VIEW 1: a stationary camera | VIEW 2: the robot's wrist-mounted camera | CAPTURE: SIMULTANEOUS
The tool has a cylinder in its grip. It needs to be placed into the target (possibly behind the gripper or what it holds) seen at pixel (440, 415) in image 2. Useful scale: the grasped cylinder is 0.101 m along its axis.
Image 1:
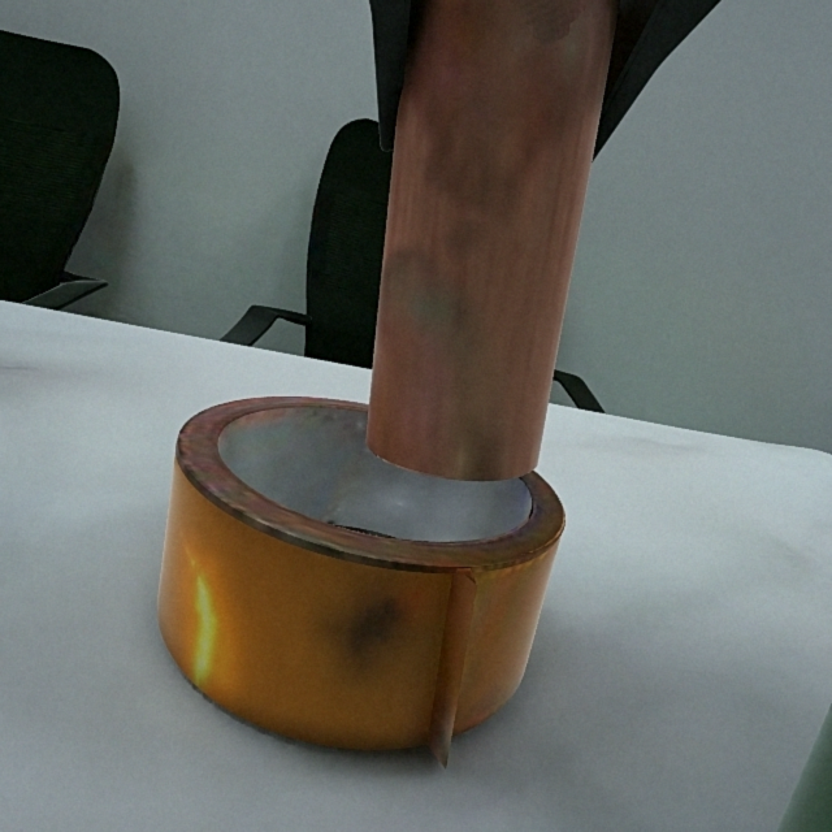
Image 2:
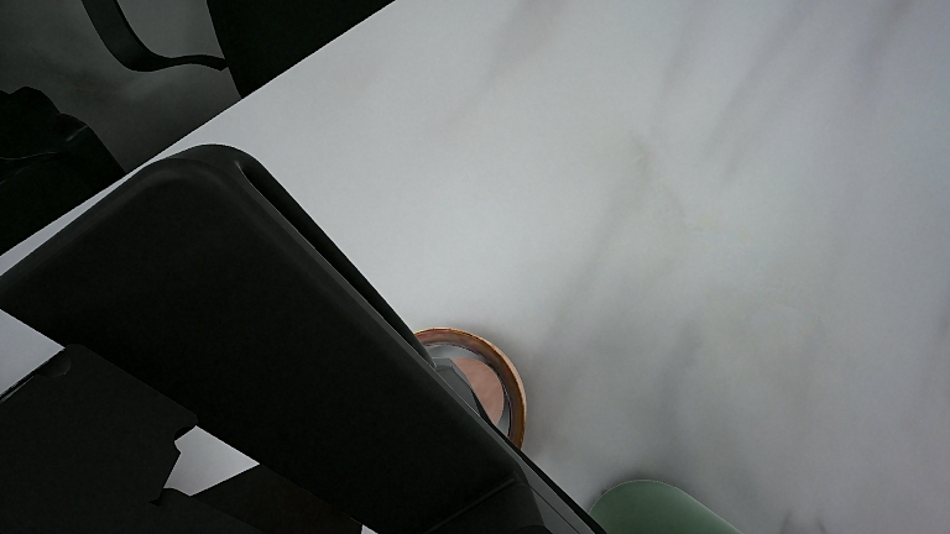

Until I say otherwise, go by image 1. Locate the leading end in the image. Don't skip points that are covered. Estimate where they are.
[451, 450]

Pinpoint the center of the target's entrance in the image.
[379, 461]

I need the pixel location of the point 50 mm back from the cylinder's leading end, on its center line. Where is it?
[477, 244]

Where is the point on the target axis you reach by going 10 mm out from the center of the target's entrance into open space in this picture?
[387, 423]

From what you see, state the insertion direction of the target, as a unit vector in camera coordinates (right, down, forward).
[-0.22, 0.94, 0.27]

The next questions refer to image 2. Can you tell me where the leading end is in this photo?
[464, 398]

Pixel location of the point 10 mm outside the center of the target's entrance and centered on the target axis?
[436, 419]

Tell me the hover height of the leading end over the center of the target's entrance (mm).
5.6 mm

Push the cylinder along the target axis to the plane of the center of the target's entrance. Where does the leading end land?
[465, 396]

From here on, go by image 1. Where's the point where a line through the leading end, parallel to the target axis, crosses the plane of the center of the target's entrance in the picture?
[445, 471]

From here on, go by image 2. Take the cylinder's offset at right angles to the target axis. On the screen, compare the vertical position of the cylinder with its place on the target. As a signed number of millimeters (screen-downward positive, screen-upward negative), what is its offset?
-10.2 mm

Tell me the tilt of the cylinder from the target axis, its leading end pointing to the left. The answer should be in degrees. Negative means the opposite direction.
-7

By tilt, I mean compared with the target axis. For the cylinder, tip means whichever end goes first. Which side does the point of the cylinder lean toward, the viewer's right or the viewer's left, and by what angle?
The viewer's right, 7°

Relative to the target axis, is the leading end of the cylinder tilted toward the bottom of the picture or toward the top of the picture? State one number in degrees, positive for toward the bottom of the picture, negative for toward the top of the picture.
-1

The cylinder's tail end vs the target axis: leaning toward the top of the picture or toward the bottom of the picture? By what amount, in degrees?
Down, 1°
